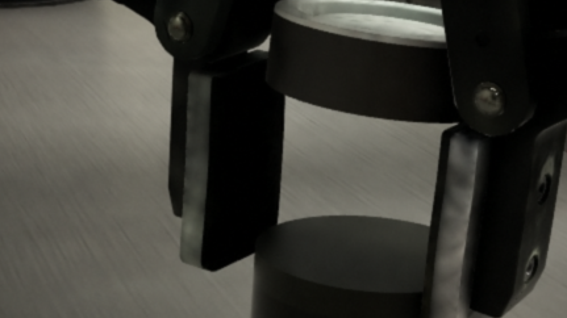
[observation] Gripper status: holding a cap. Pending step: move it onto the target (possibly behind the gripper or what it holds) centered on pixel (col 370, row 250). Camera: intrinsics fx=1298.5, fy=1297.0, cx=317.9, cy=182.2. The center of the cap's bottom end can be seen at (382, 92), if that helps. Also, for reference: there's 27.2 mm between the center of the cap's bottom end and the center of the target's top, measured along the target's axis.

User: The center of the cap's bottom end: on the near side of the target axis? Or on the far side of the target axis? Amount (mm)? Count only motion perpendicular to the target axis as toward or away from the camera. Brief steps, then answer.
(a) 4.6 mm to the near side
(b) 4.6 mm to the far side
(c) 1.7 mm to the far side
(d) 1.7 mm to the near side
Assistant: Lower end at (382, 92), target at (370, 250)
Gap along the axis ≈ 27.2 mm
Pushed straight on, it lands at (369, 242)
Its miss has a component of 8.3 px to the far side
Scale that way ≈ 1.82 px/mm
Offset = 8.3 / 1.82 = 4.6 mm
Answer: b

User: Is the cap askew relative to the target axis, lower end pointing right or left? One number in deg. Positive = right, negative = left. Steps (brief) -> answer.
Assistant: Lower end at (382, 92)
10 mm back along its center line: (390, 35)
If it were straight, that would be at (387, 34)
The difference has a component of 3.3 px right
At about 5.91 px/mm, that's 3.3 / 5.91 = 0.6 mm
Its top leans asin(0.6 / 10) = 3° that way, so its lower end points left
Answer: -3

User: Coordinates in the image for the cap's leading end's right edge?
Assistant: (499, 108)

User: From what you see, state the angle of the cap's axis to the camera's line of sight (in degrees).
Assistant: 78

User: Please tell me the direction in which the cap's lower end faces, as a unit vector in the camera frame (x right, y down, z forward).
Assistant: [-0.12, 0.95, 0.28]

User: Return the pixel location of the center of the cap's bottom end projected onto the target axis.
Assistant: (383, 98)
